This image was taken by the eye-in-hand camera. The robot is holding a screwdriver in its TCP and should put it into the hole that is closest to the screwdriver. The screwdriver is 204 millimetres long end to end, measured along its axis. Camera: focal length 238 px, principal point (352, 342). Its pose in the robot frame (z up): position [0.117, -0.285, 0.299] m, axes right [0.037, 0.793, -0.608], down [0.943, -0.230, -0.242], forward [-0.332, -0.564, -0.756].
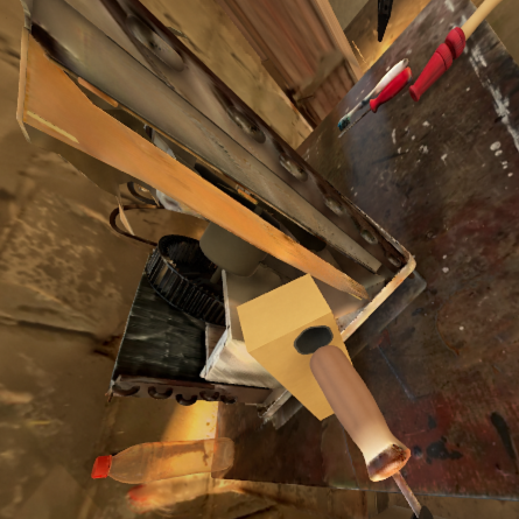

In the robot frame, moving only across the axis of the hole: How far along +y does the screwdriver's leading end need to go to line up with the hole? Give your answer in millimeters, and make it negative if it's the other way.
-2
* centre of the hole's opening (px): (314, 340)

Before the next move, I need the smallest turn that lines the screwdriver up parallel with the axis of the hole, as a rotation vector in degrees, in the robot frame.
[4, -7, -1]
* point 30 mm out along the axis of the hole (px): (326, 366)
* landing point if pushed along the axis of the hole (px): (315, 339)
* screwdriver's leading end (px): (322, 352)
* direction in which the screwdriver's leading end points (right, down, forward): [-0.52, -0.72, 0.47]

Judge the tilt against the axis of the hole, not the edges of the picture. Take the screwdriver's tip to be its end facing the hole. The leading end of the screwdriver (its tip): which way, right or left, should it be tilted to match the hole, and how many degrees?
Right, 5°

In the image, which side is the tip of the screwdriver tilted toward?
Left

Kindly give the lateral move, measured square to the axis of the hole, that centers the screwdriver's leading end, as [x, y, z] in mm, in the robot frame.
[0.9, -1.5, 0.3]

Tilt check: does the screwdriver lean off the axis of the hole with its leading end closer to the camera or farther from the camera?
closer

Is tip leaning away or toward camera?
toward
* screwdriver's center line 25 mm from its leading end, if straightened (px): (333, 376)
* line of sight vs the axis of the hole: 51°
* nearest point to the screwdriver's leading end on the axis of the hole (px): (320, 354)
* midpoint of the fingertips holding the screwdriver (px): (421, 506)

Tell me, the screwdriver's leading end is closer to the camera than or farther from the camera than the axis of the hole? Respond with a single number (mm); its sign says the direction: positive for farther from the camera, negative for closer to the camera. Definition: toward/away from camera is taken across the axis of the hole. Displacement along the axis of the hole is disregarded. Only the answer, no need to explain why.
-1
